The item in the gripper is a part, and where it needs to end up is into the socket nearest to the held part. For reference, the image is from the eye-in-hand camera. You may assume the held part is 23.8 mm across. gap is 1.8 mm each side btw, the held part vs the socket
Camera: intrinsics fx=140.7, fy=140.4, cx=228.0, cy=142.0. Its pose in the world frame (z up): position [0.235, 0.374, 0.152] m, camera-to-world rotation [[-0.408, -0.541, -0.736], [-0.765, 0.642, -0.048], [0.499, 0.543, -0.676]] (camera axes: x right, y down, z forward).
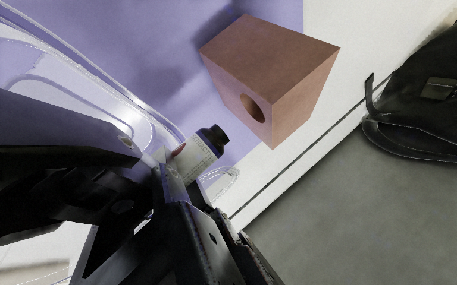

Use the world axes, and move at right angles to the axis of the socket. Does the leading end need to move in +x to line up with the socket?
No
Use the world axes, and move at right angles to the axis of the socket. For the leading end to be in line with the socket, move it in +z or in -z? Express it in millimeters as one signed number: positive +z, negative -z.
-3.4
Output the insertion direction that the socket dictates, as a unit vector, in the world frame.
[0.00, -1.00, 0.00]
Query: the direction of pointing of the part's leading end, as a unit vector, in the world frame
[-0.08, -0.99, -0.10]
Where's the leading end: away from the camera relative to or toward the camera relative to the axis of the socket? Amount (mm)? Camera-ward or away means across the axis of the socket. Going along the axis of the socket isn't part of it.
Hard to tell from this view: somewhere between 10.0 mm toward and 1.0 mm away. A closer look or another angle would help.
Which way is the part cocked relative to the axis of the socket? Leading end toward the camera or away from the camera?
Away
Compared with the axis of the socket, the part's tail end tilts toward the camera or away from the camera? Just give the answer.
Toward
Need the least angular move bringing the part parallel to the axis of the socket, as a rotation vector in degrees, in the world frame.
[-6, 0, 4]
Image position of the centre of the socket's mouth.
(252, 108)
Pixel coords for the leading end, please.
(222, 132)
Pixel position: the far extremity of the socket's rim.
(247, 112)
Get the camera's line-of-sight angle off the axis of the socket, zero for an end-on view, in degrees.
71.5°
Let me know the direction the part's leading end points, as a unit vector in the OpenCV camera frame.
[0.74, -0.65, 0.17]
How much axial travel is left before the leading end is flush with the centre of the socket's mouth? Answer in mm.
29.1 mm
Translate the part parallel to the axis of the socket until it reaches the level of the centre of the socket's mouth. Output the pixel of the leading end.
(253, 106)
